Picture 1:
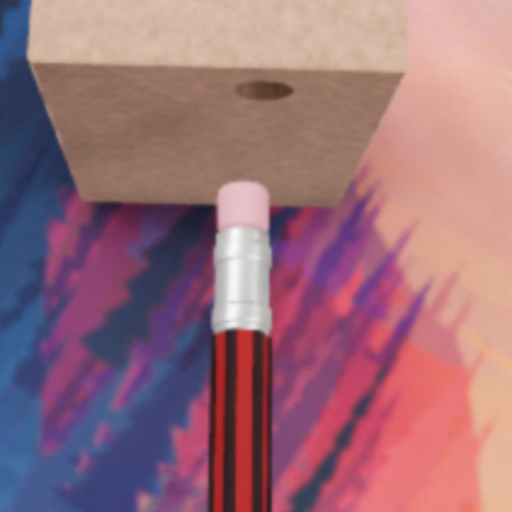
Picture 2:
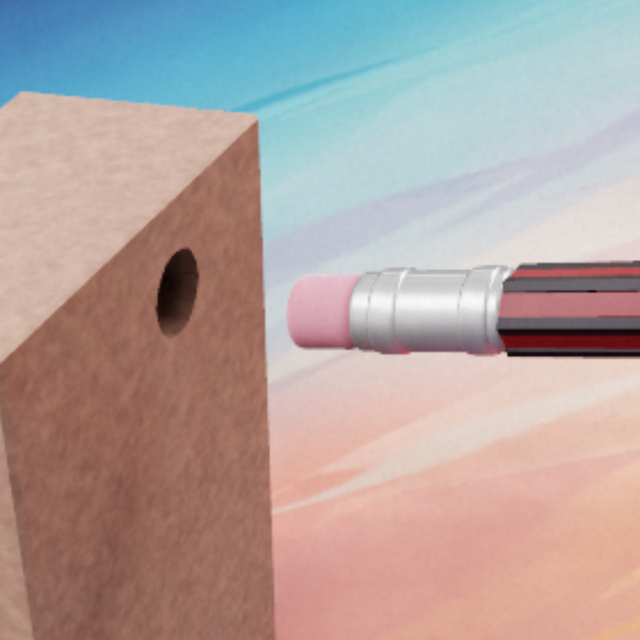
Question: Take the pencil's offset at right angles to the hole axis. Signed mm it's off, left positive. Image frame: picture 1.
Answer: 2.6 mm
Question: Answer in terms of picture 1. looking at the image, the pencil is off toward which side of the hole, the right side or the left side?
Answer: the left side
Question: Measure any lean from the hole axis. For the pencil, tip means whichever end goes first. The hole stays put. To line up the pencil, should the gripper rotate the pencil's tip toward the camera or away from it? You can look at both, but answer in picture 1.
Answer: Rotate the tip 9° toward the camera.
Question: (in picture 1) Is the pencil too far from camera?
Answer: No
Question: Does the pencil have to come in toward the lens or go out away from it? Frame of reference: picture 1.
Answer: out
